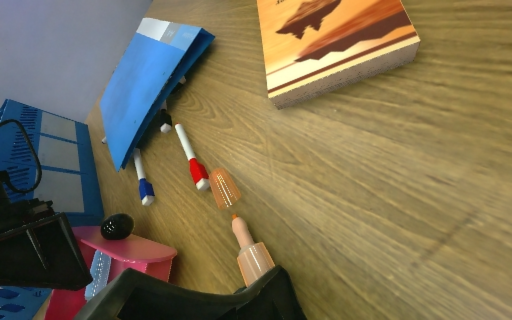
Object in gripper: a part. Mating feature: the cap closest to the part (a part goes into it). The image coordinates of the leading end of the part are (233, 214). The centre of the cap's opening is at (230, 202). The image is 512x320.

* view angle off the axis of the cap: 67.2°
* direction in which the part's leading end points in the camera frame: [-0.45, -0.71, 0.54]
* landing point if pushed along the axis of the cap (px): (228, 203)

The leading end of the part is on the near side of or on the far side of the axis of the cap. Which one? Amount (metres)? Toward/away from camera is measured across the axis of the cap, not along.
Unclear from this view: probably between 0.0000 m and 0.0100 m to the far side. A closer look or another angle would help.

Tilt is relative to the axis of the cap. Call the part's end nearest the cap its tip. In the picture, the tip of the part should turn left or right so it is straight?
left

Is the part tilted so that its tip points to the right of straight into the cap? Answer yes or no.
yes
